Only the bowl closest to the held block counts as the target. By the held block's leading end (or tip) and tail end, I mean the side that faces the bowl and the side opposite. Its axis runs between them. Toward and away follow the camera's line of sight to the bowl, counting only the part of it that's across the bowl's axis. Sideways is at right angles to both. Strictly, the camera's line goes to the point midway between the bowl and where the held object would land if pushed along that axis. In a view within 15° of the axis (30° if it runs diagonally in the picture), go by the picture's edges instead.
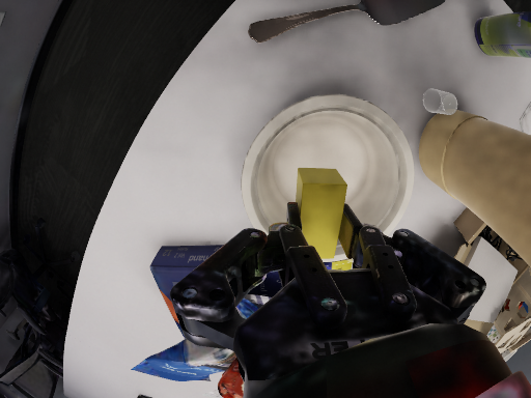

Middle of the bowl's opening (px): (333, 189)
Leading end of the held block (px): (313, 204)
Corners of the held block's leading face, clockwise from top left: (297, 167), (336, 168), (326, 236), (292, 236)
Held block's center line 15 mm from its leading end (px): (316, 214)
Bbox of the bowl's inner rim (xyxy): [250, 105, 406, 254]
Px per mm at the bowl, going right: 1.2
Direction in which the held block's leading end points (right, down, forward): [0.02, -0.44, 0.90]
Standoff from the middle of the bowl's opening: 0.0231 m
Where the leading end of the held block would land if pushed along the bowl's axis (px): (309, 191)
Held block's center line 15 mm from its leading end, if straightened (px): (316, 214)

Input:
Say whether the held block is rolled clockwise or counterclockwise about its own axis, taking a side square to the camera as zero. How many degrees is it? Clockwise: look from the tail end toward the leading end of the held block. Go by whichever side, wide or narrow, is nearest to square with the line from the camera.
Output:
Clockwise, 22°

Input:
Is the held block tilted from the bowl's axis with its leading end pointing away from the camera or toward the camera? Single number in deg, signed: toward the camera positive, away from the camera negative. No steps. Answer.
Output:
1
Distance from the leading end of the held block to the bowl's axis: 0.0205 m
